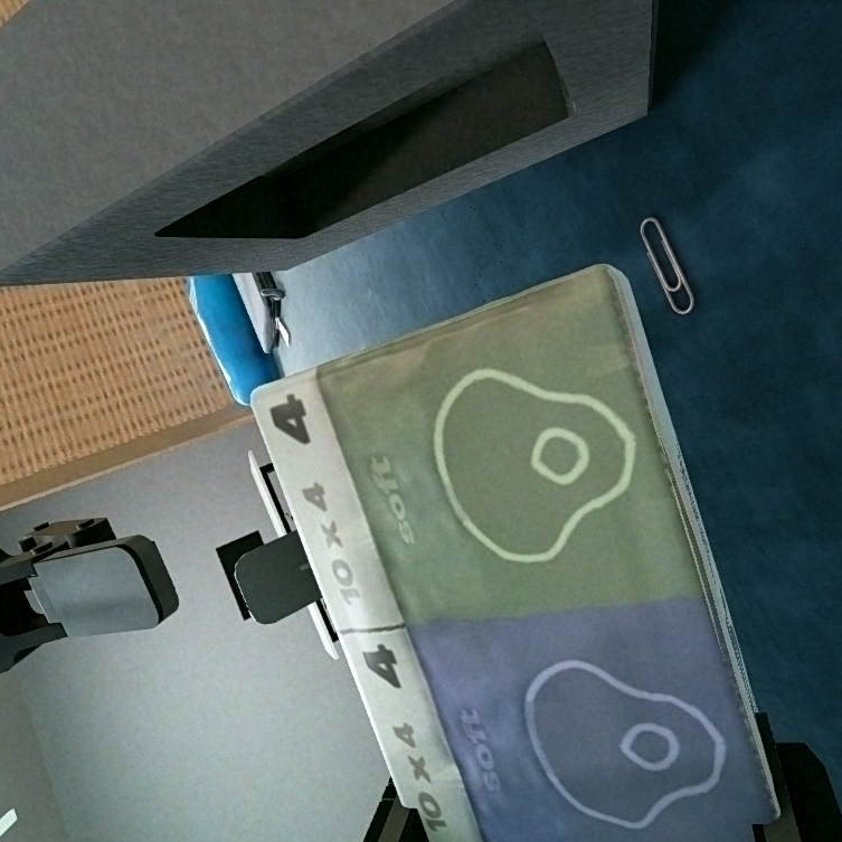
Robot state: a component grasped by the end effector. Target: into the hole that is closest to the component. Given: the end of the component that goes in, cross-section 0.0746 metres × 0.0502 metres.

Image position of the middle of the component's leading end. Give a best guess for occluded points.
[441, 324]
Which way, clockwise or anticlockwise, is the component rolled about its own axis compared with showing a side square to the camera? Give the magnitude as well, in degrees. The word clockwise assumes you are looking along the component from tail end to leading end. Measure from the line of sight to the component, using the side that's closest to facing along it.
19.9° anticlockwise
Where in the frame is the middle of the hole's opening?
[375, 170]
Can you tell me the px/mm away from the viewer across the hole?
1.4
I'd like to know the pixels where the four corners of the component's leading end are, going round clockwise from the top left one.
[243, 390], [605, 255], [620, 264], [356, 360]
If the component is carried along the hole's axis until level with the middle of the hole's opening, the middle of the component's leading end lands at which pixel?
[391, 164]
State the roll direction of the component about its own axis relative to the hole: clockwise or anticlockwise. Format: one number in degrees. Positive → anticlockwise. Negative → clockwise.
0.0
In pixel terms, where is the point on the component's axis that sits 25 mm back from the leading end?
[477, 433]
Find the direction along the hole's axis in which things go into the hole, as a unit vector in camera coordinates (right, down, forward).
[-0.31, -0.93, -0.18]
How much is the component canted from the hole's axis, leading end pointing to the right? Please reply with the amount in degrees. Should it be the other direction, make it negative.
-0.7
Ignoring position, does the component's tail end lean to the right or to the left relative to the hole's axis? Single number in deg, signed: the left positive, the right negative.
-0.7
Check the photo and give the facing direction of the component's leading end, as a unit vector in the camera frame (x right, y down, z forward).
[-0.32, -0.94, -0.12]
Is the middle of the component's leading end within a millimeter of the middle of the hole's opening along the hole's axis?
no
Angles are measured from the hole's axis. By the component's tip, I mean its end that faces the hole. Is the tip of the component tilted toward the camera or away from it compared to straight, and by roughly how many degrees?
Away from the camera, 3.4°
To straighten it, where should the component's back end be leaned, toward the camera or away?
It should be leaned away from the camera.
